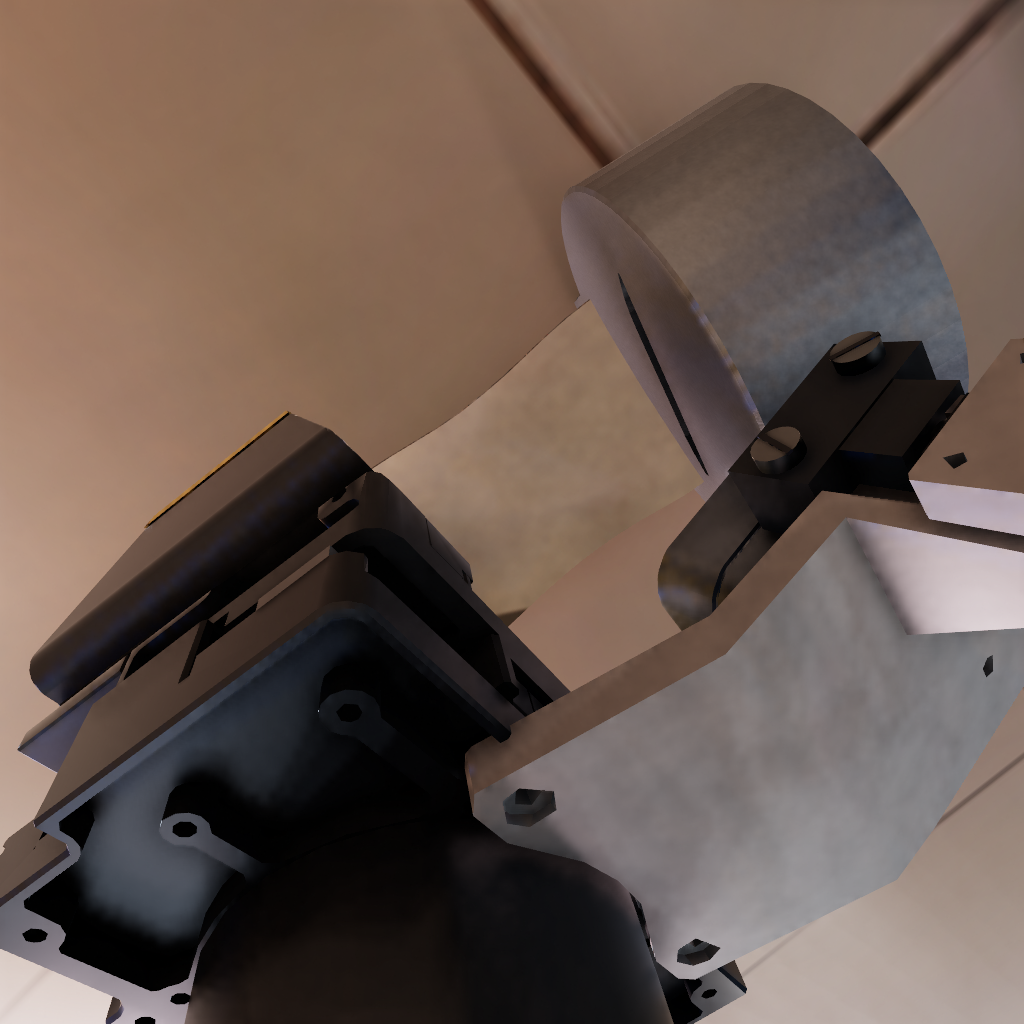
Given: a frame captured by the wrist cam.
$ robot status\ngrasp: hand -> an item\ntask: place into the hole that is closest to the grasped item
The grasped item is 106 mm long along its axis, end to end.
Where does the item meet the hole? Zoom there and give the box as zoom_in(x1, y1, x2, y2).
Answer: zoom_in(280, 130, 730, 580)
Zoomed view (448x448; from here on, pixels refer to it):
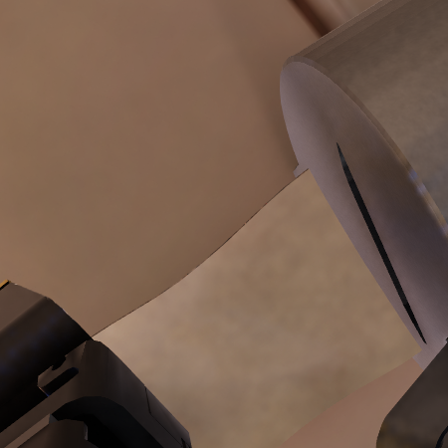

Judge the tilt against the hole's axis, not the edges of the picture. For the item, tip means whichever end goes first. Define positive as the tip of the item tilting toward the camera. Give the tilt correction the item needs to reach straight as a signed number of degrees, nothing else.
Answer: -2

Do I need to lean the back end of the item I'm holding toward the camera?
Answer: Yes.

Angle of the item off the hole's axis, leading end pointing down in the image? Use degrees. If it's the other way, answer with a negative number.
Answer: -5

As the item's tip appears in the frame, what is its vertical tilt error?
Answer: Tip tilted up

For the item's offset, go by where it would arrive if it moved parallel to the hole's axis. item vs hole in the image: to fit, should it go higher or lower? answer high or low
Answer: high

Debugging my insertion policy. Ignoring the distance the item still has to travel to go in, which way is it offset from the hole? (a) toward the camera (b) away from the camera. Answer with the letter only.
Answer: a

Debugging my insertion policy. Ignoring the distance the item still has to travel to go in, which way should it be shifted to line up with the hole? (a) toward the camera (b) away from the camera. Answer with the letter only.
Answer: b
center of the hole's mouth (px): (381, 249)
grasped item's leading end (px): (368, 262)
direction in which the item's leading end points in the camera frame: [0.81, -0.59, -0.08]
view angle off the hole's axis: 77°
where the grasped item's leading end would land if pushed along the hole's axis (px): (385, 252)
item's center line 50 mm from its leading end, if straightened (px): (191, 370)
